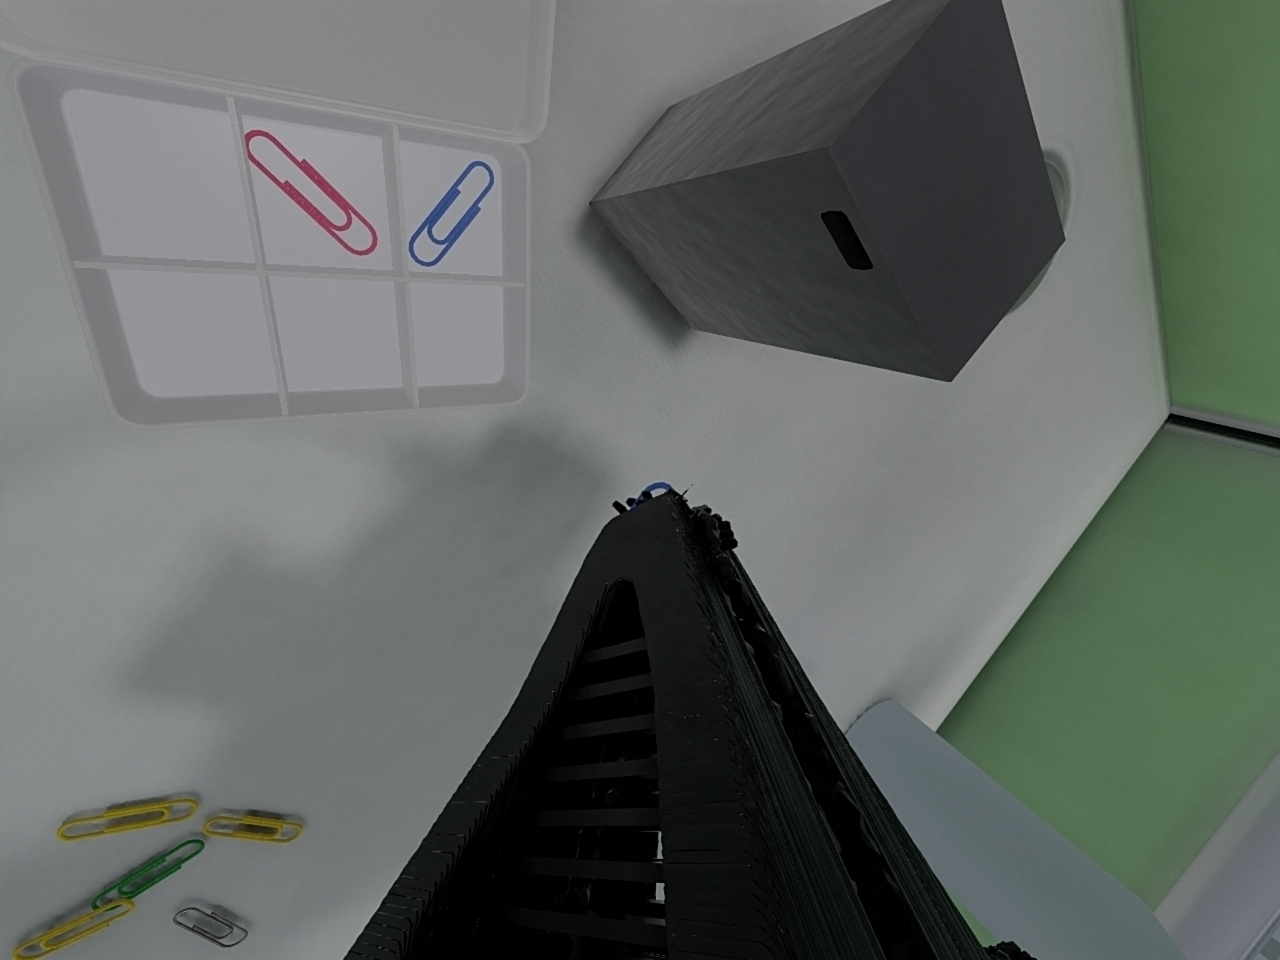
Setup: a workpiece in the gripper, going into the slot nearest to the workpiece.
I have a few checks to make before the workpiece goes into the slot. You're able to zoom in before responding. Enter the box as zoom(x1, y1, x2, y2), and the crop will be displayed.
zoom(510, 120, 900, 510)
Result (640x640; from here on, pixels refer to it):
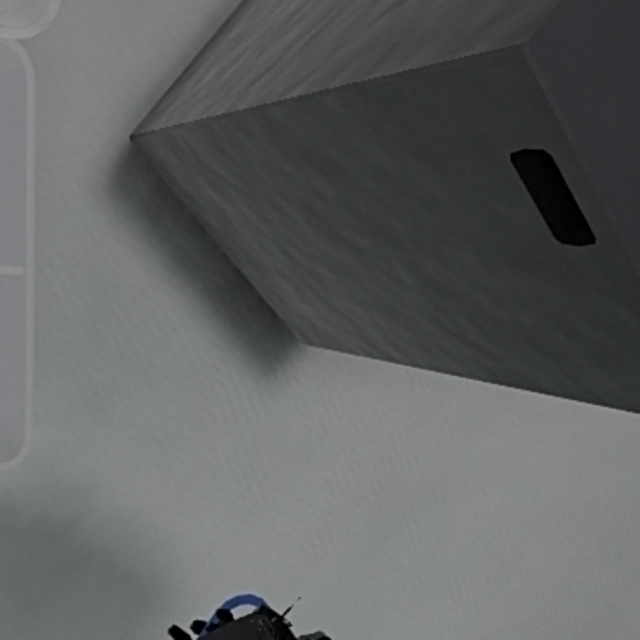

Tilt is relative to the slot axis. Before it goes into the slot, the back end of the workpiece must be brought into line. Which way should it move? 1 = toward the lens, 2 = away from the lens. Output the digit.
1

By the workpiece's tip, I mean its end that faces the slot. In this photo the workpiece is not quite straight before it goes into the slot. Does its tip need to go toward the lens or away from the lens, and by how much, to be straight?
Away from the lens, 4°

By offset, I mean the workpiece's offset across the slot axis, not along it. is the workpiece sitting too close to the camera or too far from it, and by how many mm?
too far from the camera, 11 mm
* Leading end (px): (262, 598)
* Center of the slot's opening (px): (553, 199)
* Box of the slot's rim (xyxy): [504, 146, 600, 246]
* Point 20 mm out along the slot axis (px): (420, 362)
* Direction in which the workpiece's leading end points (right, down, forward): [0.57, -0.82, -0.05]
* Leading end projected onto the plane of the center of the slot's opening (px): (536, 263)
